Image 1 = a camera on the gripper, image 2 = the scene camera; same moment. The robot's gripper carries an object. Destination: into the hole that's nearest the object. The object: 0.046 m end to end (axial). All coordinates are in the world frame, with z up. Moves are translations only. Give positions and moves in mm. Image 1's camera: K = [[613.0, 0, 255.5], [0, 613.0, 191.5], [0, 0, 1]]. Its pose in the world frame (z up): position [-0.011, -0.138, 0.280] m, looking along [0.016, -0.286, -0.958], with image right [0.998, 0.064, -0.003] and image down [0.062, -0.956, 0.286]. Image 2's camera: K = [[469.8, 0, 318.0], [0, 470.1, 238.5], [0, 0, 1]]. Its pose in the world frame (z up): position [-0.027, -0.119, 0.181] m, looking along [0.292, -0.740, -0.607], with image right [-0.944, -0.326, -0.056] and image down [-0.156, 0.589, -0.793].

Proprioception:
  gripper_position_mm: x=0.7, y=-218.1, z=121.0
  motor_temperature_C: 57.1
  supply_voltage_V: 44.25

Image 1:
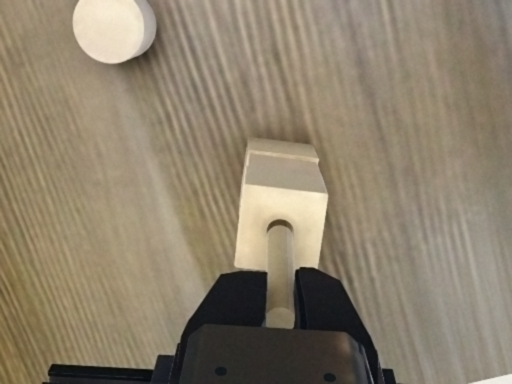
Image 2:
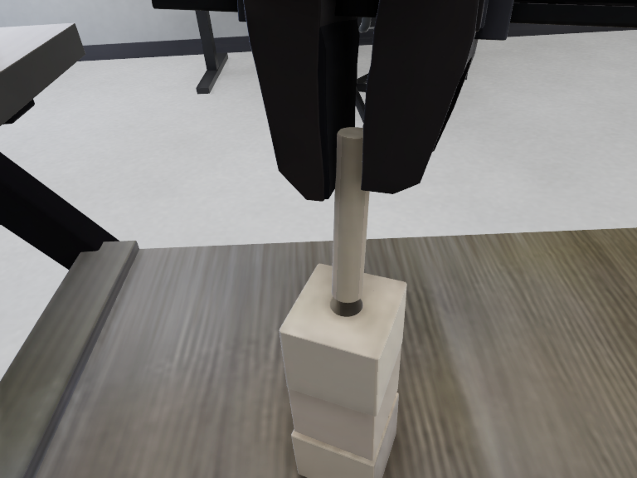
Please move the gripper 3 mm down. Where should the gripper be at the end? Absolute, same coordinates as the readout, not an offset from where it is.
x=0.7, y=-218.1, z=118.0

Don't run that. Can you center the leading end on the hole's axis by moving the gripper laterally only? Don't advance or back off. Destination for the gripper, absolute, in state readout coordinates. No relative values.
x=1.0, y=-218.4, z=121.0
